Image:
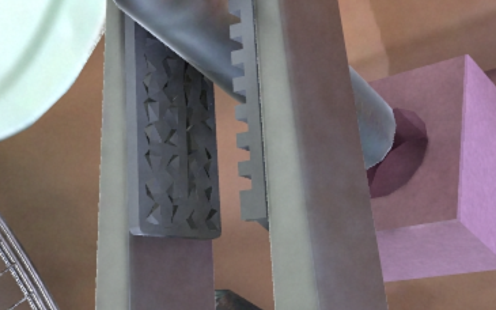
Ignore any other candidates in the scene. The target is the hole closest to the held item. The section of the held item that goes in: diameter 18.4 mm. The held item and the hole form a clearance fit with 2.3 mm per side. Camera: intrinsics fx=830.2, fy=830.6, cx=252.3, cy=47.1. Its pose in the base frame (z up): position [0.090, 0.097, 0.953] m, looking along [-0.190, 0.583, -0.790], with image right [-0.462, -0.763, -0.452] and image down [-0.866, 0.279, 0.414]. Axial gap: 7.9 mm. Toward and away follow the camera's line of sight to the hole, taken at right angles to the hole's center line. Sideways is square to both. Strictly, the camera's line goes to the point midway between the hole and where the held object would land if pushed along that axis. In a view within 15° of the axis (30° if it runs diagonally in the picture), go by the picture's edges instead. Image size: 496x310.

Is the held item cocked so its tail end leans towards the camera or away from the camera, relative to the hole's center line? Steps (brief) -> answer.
If it were straight, the held item would be seen about 47° from end-on
It's seen about 32° from end-on
Its tail end leans 47 - 32 = 15° towards the camera, so its leading end points away from the camera
So: Towards
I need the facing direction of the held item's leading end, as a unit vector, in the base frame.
[-0.75, 0.16, -0.65]
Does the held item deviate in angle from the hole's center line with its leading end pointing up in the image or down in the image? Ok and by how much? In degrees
Up, 2°
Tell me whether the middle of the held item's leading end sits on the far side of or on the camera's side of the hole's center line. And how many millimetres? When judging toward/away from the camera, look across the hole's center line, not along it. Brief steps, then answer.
Leading end at [362, 136], hole at [382, 152]
Gap along the axis ≈ 7.9 mm
Pushed straight in, it lands at [382, 154]
Its miss has a component of 1.7 px towards the camera
Scale that way ≈ 3.23 px/mm
Offset = 1.7 / 3.23 = 0.5 mm
So: Camera's side, 0.5 mm
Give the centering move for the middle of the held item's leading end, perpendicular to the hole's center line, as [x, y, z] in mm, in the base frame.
[0.3, 0.1, -0.6]
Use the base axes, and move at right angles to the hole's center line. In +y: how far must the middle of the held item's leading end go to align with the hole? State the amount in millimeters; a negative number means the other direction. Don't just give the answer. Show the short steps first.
Move down in the image ≈ -0.4 mm, along [-0.33, 0.73, 0.60]
Move away from the camera ≈ 0.5 mm, along [0.35, 0.68, -0.64]
y: -0.4 × 0.73 + 0.5 × 0.68 = 0.0 mm
So: 0.0
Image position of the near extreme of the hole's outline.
[411, 178]
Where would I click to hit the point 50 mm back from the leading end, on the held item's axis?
[240, 35]
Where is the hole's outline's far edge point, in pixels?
[356, 128]
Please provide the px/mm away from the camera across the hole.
3.2
